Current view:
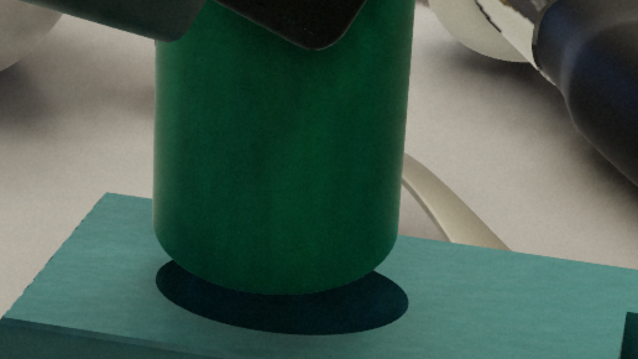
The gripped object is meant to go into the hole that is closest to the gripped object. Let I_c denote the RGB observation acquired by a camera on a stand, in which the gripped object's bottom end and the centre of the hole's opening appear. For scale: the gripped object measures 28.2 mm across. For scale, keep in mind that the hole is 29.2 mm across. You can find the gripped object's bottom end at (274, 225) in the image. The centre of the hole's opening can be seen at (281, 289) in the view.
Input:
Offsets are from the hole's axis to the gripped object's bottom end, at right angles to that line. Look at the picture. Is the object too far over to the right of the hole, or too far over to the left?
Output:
left

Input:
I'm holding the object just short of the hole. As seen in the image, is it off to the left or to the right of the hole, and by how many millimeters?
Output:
To the left, 1.5 mm

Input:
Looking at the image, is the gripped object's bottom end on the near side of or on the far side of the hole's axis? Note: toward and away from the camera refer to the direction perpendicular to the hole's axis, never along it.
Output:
far side

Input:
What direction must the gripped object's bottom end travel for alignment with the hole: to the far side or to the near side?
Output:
near side

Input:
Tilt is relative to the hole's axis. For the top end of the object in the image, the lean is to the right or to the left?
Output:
left

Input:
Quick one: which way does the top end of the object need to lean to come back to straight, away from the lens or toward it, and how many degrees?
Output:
Away from the lens, 16°

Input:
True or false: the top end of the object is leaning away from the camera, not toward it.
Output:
False
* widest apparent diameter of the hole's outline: 254 px
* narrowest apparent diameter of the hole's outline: 84 px
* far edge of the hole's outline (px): (285, 249)
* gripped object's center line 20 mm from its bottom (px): (281, 76)
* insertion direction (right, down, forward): [-0.07, 0.96, 0.28]
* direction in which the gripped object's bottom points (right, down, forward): [0.00, 0.84, 0.54]
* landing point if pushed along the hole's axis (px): (269, 280)
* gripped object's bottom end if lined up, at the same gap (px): (287, 233)
